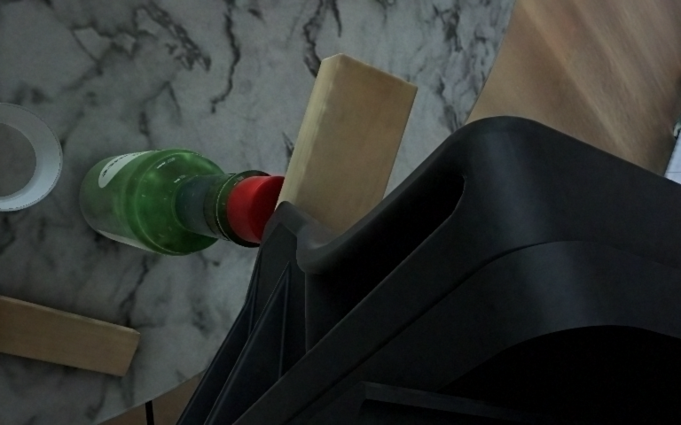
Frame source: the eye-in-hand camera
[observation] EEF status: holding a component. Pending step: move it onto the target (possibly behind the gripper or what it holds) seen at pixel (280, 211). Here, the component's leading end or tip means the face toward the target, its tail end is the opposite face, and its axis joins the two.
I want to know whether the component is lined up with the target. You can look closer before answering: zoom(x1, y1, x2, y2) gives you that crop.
zoom(110, 0, 510, 400)
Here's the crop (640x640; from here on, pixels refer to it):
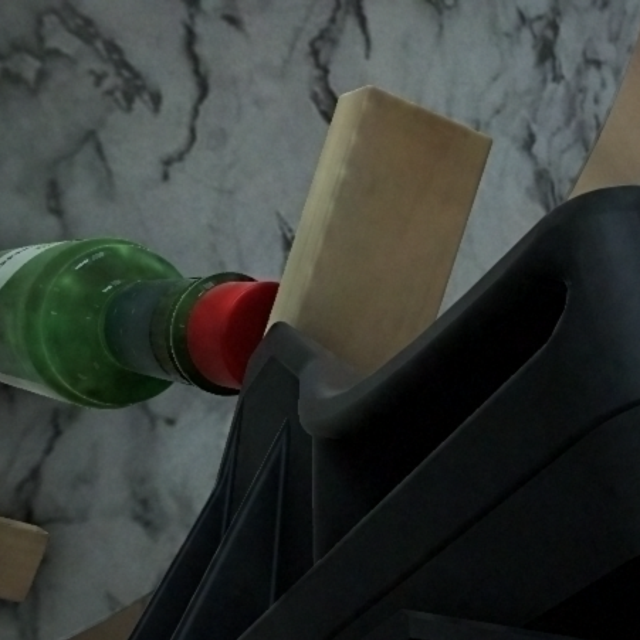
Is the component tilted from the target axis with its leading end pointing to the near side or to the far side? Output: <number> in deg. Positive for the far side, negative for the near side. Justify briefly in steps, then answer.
Leading end at [338, 313]
10 mm back along its center line: [357, 319]
If it were straight, that would be at [371, 314]
The difference has a component of 11.9 px to the near side
At about 4.59 px/mm, that's 11.9 / 4.59 = 2.6 mm
Its tail end leans asin(2.6 / 10) = 15° that way, so its leading end points to the far side
=> 15
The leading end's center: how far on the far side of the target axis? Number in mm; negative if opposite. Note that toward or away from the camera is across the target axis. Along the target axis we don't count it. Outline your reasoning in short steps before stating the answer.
Leading end at [338, 313], target at [273, 337]
Gap along the axis ≈ 19.6 mm
Pushed straight on, it lands at [282, 311]
Its miss has a component of 8.0 px to the far side
Scale that way ≈ 4.27 px/mm
Offset = 8.0 / 4.27 = 1.9 mm
=> 1.9
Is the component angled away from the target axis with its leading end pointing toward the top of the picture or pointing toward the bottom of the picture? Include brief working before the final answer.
Leading end at [338, 313]
10 mm back along its center line: [357, 319]
If it were straight, that would be at [371, 314]
The difference has a component of 5.6 px toward the bottom of the picture
At about 5.71 px/mm, that's 5.6 / 5.71 = 1.0 mm
Its tail end leans asin(1.0 / 10) = 6° that way, so its leading end points toward the top of the picture
=> up
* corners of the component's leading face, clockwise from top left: [338, 93], [456, 144], [337, 518], [213, 491]
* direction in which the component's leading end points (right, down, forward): [-0.37, -0.13, 0.92]
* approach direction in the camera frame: [-0.60, -0.05, 0.80]
